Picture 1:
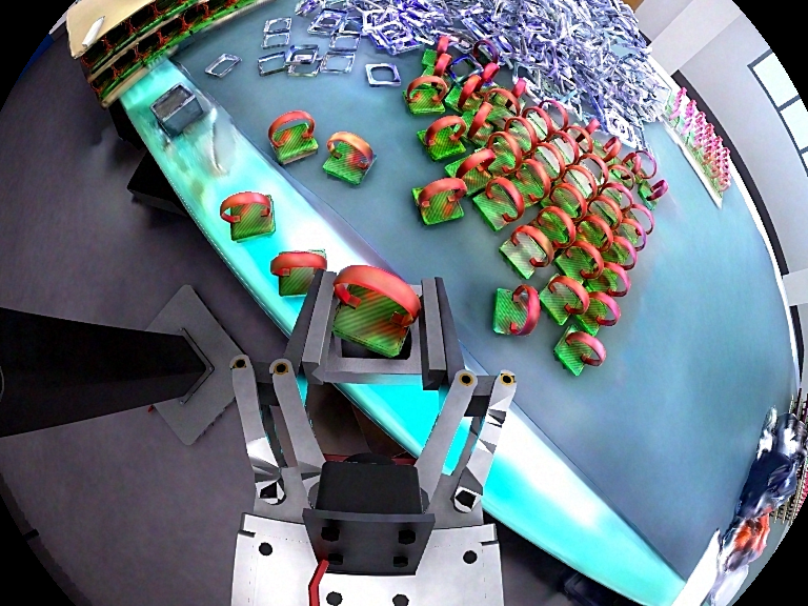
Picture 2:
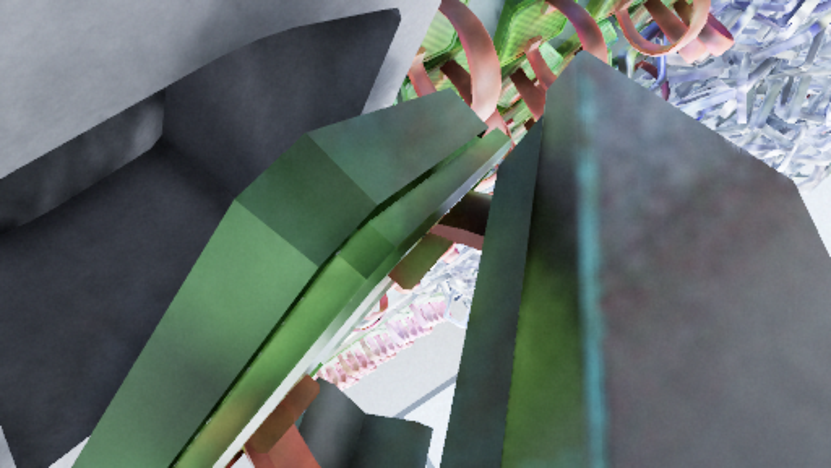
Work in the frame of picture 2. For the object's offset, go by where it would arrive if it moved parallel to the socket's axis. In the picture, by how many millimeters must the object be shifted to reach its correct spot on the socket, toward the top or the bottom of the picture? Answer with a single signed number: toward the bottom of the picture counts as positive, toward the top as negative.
+2.5 mm
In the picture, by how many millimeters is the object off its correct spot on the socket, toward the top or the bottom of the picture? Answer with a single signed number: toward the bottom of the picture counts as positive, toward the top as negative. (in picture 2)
-2.5 mm
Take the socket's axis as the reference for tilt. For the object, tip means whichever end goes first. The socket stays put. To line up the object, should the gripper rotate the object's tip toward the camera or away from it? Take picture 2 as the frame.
Rotate the tip 4.0° away from the camera.
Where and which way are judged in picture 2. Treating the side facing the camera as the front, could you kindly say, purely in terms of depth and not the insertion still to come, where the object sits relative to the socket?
Behind it
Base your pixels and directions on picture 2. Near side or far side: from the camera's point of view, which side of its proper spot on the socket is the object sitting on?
Far side
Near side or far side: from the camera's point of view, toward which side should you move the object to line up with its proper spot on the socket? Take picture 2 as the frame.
Near side
